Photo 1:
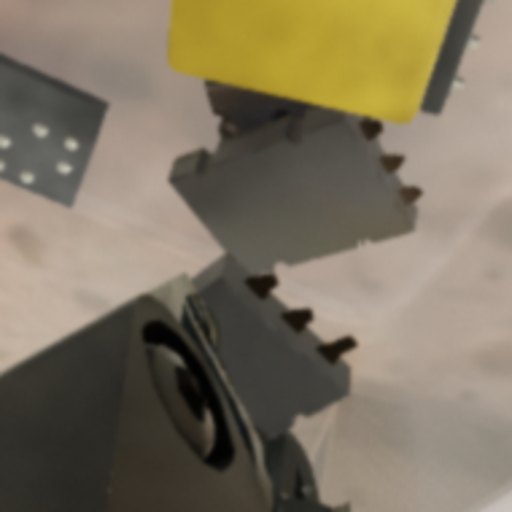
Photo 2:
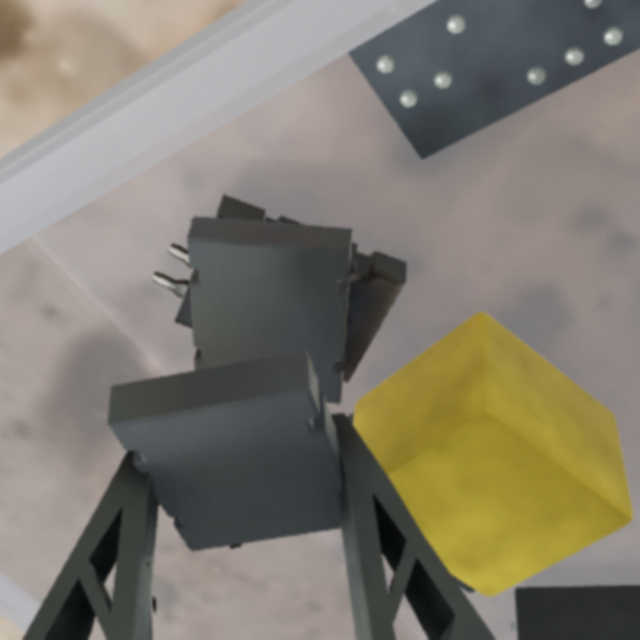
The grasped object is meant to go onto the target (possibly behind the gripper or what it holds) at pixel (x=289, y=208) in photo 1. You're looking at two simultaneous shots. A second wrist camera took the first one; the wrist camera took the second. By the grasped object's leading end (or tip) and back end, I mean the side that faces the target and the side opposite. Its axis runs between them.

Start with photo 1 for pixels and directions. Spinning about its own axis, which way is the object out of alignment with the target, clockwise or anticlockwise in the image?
It's out anticlockwise.

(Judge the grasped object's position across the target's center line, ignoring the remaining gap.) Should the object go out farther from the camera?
No

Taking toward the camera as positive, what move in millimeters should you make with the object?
3.1 mm

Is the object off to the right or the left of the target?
It's off to the left.

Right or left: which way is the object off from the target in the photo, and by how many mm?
Left, 4.5 mm

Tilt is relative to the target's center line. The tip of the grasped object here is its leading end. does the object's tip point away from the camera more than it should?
yes

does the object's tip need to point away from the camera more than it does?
no
